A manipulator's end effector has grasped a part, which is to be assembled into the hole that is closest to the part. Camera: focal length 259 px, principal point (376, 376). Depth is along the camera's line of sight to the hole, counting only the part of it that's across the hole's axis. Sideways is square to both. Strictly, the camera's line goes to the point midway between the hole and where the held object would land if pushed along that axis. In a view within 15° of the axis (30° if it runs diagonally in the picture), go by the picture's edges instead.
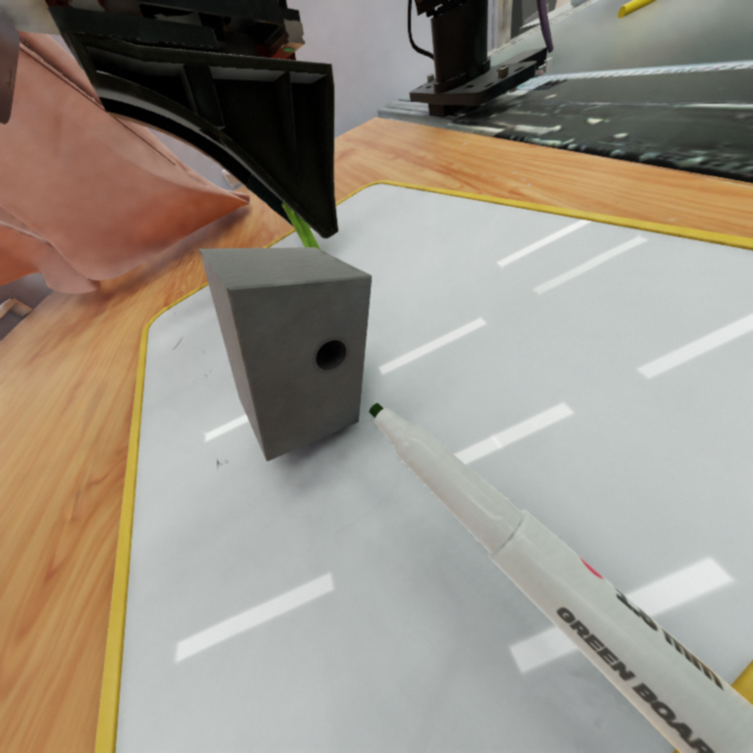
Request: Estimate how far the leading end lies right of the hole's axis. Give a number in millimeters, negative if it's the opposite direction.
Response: -1.7
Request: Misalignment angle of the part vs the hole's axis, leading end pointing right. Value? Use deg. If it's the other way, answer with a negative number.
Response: -3
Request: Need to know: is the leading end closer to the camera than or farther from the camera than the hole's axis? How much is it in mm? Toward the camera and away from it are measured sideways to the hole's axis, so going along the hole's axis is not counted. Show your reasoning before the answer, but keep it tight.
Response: Leading end at (373, 408), hole at (331, 355)
Gap along the axis ≈ 30.2 mm
Pushed straight in, it lands at (315, 346)
Its miss has a component of 17.5 px closer to the camera
Scale that way ≈ 2.57 px/mm
Offset = 17.5 / 2.57 = 6.8 mm
So: Closer, 6.8 mm
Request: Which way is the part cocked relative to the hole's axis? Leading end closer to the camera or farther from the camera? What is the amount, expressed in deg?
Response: Closer, 11 degrees
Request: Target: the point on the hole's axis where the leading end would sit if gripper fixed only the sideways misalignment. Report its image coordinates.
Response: (390, 414)
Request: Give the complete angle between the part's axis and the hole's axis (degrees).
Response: 11 degrees
